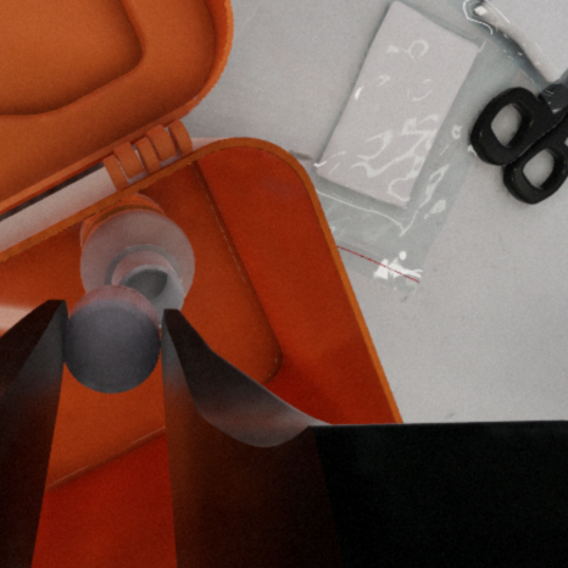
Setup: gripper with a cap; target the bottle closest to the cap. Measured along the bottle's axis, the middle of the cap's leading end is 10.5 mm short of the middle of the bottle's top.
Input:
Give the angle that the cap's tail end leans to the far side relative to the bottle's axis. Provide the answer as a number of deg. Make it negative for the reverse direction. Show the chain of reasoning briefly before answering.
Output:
Leading end at [113, 329]
20 mm back along its center line: [110, 347]
If it were straight, that would be at [118, 356]
The difference has a component of 9.6 px to the near side
At about 3.35 px/mm, that's 9.6 / 3.35 = 2.9 mm
Its tail end leans asin(2.9 / 20) = 8° that way, so its leading end points to the far side
Answer: -8
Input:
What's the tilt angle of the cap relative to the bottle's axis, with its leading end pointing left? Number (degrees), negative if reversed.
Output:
-4
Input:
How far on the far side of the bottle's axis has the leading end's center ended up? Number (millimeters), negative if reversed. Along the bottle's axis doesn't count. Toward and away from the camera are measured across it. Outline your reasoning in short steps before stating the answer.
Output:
Leading end at [113, 329], bottle at [150, 297]
Gap along the axis ≈ 10.5 mm
Pushed straight on, it lands at [111, 317]
Its miss has a component of 8.6 px to the far side
Scale that way ≈ 2.87 px/mm
Offset = 8.6 / 2.87 = 3.0 mm
Answer: 3.0
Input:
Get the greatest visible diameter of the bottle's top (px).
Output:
70
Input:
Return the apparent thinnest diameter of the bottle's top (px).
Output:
65
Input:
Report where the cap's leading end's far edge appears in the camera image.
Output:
[125, 371]
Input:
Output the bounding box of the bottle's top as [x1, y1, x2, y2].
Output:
[115, 264, 184, 330]
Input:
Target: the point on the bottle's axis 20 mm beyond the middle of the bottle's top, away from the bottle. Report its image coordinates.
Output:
[158, 319]
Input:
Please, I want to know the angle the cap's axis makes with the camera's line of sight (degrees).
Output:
15
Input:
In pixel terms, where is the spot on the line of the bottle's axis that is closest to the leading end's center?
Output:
[154, 308]
